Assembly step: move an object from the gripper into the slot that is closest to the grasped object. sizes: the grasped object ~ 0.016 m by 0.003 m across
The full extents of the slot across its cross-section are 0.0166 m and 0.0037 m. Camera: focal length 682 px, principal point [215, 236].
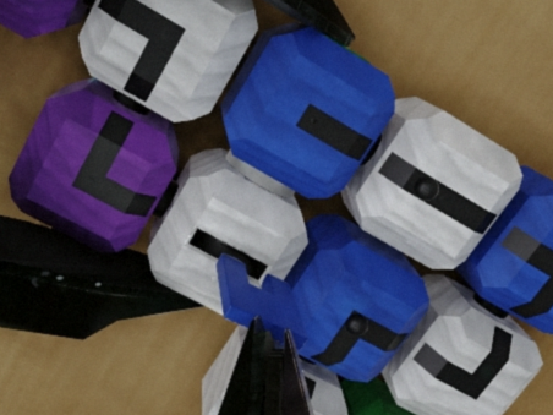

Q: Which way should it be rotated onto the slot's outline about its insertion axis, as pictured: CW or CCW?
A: CW
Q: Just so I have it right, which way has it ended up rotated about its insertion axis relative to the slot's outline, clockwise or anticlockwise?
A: Anticlockwise
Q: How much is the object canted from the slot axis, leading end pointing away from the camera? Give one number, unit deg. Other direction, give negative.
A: -6.2
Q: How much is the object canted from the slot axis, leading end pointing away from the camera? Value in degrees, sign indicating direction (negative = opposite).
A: -6.2
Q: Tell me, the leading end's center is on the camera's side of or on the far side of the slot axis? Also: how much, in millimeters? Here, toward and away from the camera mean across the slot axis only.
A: far side, 3.1 mm
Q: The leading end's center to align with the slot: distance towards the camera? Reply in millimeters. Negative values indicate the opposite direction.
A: +3.1
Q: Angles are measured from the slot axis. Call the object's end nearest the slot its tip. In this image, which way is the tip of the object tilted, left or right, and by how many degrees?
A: Left, 1.6 degrees
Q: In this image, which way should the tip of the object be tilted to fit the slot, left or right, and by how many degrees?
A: Right, 1.6 degrees
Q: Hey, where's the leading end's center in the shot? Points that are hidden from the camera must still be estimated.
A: [251, 268]
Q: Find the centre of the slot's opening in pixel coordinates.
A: [228, 255]
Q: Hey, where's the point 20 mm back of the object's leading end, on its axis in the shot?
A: [264, 321]
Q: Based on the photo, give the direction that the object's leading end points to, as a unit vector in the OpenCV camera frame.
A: [-0.07, -0.44, 0.90]
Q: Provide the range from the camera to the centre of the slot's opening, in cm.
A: 14.0 cm
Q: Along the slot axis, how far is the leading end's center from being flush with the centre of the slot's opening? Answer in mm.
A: 1.1 mm
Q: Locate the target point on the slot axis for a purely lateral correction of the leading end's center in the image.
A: [228, 257]
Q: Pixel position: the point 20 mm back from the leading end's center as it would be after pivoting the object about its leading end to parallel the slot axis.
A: [260, 311]
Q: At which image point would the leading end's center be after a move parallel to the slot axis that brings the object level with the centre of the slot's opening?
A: [251, 266]
